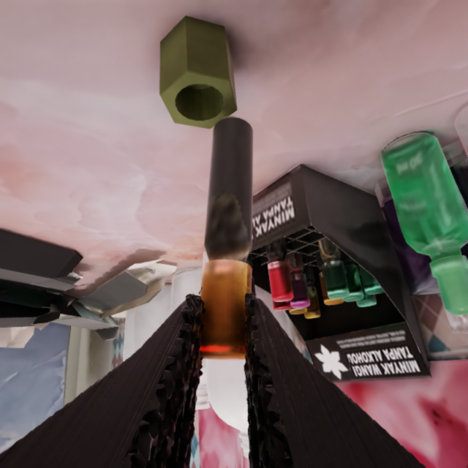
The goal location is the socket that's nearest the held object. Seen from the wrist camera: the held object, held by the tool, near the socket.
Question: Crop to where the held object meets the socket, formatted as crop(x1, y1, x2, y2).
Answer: crop(90, 20, 370, 300)
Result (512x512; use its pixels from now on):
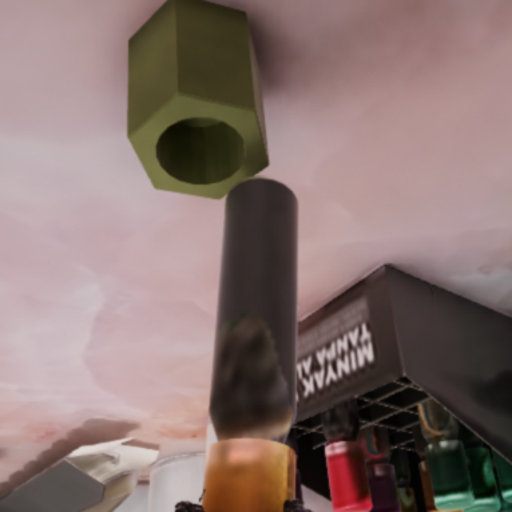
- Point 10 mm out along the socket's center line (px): (202, 188)
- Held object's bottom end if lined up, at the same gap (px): (203, 198)
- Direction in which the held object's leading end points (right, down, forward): [0.04, -0.91, 0.42]
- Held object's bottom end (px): (262, 200)
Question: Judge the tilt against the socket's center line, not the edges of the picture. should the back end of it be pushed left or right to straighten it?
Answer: right
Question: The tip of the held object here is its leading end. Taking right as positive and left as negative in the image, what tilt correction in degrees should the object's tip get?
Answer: -6.6°
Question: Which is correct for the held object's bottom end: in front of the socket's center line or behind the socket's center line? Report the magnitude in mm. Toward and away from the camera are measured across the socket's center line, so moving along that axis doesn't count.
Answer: Behind, 2.1 mm
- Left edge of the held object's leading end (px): (225, 200)
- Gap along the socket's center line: 12.8 mm
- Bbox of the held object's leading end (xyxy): [226, 174, 298, 224]
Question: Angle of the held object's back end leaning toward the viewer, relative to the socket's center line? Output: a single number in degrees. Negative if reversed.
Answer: 1.8
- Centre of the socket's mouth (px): (201, 153)
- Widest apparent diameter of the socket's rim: 90 px
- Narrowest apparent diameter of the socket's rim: 67 px
